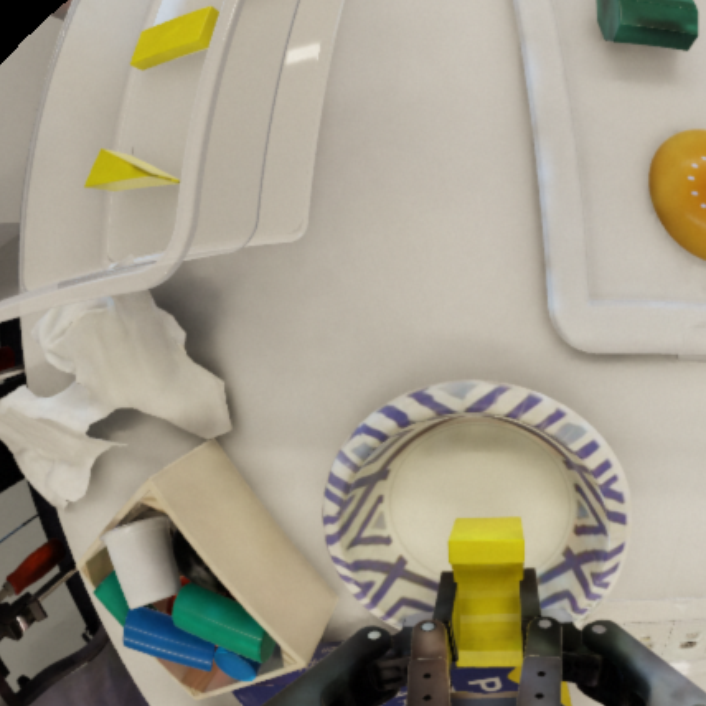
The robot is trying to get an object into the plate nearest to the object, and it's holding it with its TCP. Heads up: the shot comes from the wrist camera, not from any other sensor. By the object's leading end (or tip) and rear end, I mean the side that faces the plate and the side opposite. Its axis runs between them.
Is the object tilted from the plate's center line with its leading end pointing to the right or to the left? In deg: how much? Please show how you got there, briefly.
Leading end at [490, 578]
20 mm back along its center line: [488, 598]
If it were straight, that would be at [489, 605]
The difference has a component of 1.1 px to the left
At about 2.38 px/mm, that's 1.1 / 2.38 = 0.5 mm
Its rear end leans asin(0.5 / 20) = 1° that way, so its leading end points to the right
Final answer: Right, 1°
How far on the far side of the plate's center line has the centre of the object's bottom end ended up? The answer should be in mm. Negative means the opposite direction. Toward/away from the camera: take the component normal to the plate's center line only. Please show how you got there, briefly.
Leading end at [490, 578], plate at [475, 546]
Gap along the axis ≈ 10.5 mm
Pushed straight in, it lands at [490, 565]
Its miss has a component of 17.8 px further from the camera
Scale that way ≈ 1.75 px/mm
Offset = 17.8 / 1.75 = 10.2 mm
Final answer: 10.2
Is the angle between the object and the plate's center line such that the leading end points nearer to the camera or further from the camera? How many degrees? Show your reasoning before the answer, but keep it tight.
If it were straight, the object would be seen about 36° from end-on
It's seen about 26° from end-on
Its rear end leans 36 - 26 = 10° nearer to the camera, so its leading end points further from the camera
Final answer: Further, 10°
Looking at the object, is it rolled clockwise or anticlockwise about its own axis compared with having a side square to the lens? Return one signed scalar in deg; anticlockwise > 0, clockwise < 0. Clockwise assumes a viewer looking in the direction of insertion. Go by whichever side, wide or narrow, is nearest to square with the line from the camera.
5
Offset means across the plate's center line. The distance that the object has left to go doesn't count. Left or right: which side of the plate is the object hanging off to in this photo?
right
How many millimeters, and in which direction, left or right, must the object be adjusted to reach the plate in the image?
7.7 mm, left
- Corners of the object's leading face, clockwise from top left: [455, 517], [521, 515], [521, 631], [462, 632]
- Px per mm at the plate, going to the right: 2.1
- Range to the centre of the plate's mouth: 20.3 cm
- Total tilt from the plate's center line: 10°
